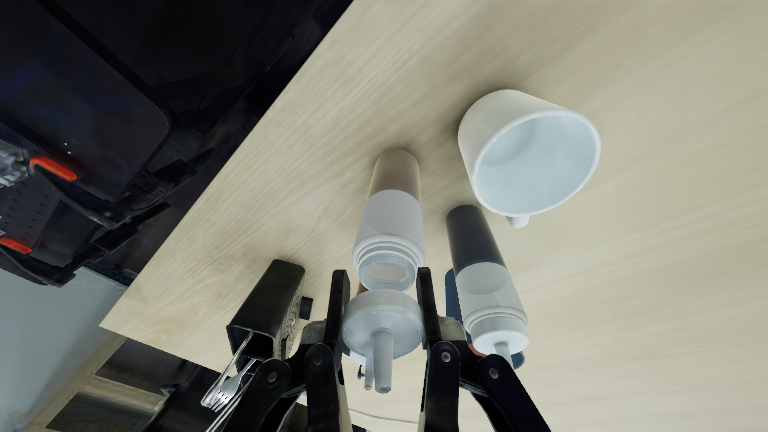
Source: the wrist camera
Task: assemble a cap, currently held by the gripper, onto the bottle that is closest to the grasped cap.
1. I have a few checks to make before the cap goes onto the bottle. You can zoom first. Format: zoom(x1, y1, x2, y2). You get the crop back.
zoom(280, 222, 490, 432)
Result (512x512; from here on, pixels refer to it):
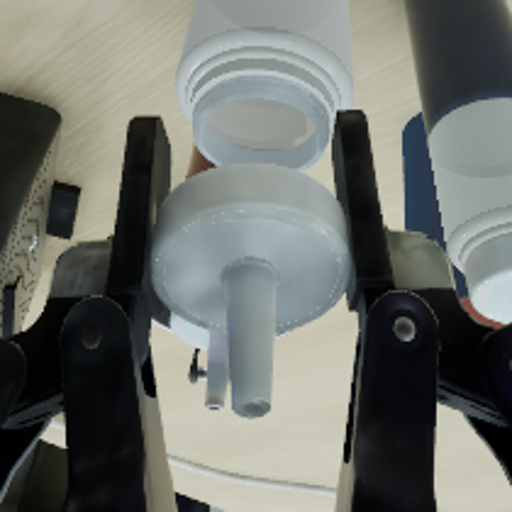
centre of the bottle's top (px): (259, 139)
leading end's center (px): (250, 231)
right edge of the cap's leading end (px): (344, 234)
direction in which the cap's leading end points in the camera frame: [-0.01, -0.47, 0.88]
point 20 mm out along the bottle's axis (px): (252, 212)
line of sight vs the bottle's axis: 52 deg
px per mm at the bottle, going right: 4.0
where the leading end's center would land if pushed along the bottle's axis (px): (260, 128)
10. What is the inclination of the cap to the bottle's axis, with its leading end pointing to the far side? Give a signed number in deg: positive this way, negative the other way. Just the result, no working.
10
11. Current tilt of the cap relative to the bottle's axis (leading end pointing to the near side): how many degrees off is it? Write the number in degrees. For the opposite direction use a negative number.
-10
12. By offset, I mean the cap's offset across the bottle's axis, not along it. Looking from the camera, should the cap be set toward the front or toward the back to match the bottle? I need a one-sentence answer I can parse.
It should be set toward the back.
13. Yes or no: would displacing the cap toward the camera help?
No
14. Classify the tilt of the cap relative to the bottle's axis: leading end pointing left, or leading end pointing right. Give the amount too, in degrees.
5 deg left
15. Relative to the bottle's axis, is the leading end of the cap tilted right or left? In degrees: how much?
5 deg left
